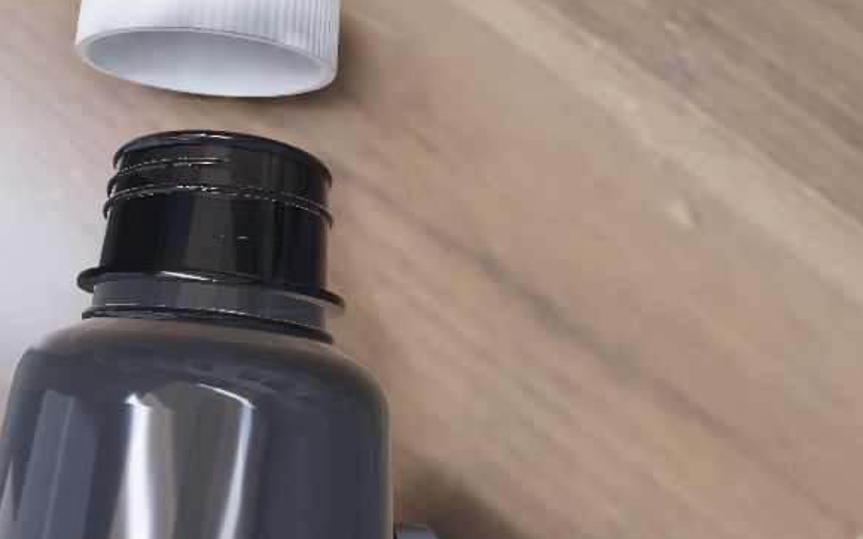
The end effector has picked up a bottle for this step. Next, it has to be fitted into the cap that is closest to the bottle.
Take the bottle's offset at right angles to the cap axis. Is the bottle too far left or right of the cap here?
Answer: right
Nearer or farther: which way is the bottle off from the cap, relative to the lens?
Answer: Farther
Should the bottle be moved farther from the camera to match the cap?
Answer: No
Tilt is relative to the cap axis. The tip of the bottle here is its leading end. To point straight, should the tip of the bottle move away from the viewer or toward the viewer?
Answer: toward
